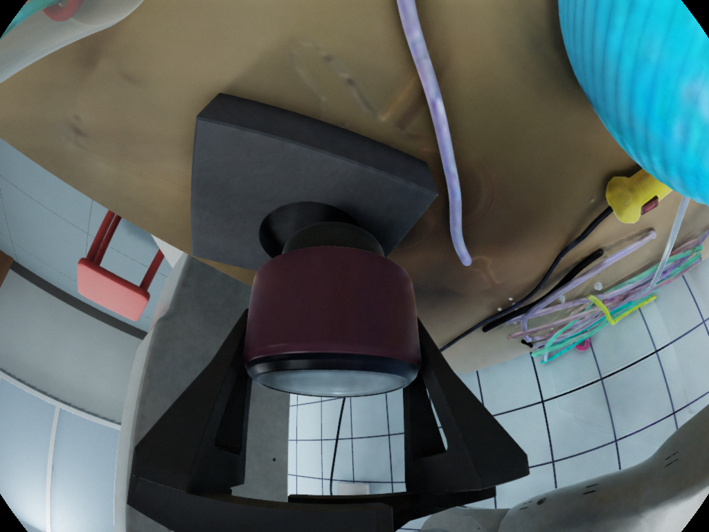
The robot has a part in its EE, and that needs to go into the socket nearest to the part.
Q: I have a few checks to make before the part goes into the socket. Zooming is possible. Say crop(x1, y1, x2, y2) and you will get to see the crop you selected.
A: crop(220, 170, 510, 460)
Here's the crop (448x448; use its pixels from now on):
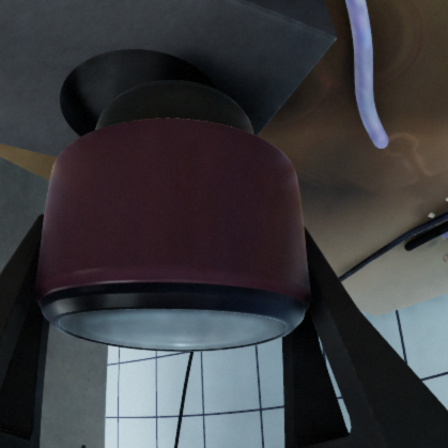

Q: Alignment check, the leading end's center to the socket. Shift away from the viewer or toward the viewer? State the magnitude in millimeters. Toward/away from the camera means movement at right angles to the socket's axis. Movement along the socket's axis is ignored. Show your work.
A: Leading end at (174, 127), socket at (140, 110)
Gap along the axis ≈ 1.8 mm
Pushed straight in, it lands at (175, 122)
Its miss has a component of 10.2 px away from the viewer
Scale that way ≈ 2.08 px/mm
Offset = 10.2 / 2.08 = 4.9 mm
So: Toward, 4.9 mm

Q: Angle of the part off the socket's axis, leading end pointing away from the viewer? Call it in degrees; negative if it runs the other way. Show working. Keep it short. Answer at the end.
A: Leading end at (174, 127)
50 mm back along its center line: (172, 279)
If it were straight, that would be at (172, 277)
The difference has a component of 2.9 px away from the viewer
At about 1.34 px/mm, that's 2.9 / 1.34 = 2.2 mm
Its rear end leans asin(2.2 / 50) = 3° that way, so its leading end points toward the viewer
So: -3

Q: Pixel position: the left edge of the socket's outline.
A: (60, 106)

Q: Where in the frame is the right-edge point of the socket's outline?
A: (221, 115)

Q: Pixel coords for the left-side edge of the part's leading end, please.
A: (102, 123)

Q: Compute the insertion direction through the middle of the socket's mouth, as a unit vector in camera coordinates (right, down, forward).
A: [-0.03, -0.80, 0.60]

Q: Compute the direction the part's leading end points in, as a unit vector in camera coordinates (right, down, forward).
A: [-0.02, -0.82, 0.57]

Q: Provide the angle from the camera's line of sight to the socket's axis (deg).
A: 48°

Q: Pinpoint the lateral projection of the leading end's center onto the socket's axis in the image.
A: (139, 115)
